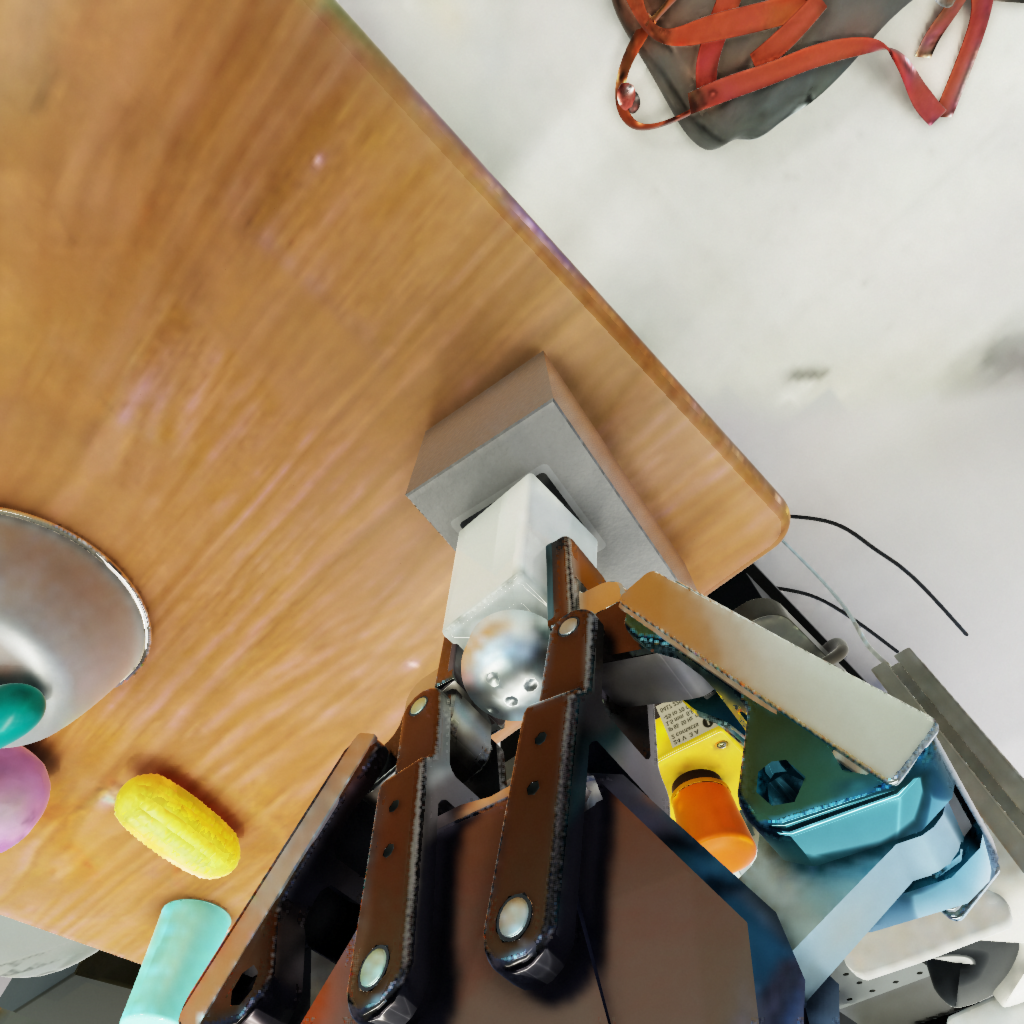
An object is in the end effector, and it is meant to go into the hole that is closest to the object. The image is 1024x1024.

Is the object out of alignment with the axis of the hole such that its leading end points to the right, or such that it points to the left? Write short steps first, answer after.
Leading end at [527, 536]
50 mm back along its center line: [518, 622]
If it were straight, that would be at [533, 634]
The difference has a component of 14.1 px to the left
At about 3.69 px/mm, that's 14.1 / 3.69 = 3.8 mm
Its back end leans asin(3.8 / 50) = 4° that way, so its leading end points to the right
So: Right
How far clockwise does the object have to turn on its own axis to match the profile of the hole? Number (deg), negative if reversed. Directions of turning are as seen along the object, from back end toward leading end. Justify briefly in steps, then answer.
Across its leading end, its midline runs from [493, 501] to [561, 569]
Matched to the hole, that would run from [499, 497] to [555, 572]
So it's rolled about 9° anticlockwise
So: 9
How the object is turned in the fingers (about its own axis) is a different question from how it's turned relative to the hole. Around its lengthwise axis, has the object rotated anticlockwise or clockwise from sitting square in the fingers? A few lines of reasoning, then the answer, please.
Across its leading end, its midline runs from [493, 501] to [561, 569]
Square in the fingers, that would run from [498, 498] to [556, 572]
So it's rolled about 7° anticlockwise
So: Anticlockwise
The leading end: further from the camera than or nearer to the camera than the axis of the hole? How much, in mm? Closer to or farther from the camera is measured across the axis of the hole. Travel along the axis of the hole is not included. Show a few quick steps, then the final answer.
Leading end at [527, 536], hole at [529, 534]
Gap along the axis ≈ 2.0 mm
Pushed straight in, it lands at [527, 533]
Its miss has a component of 1.5 px nearer to the camera
Scale that way ≈ 2.43 px/mm
Offset = 1.5 / 2.43 = 0.6 mm
So: 0.6 mm nearer
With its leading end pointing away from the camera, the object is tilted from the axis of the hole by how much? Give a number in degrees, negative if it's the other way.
5
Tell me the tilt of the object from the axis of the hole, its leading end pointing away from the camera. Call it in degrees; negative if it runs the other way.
5
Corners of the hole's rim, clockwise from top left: [458, 524], [543, 471], [598, 545], [516, 591]
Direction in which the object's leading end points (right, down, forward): [0.07, -0.43, 0.90]
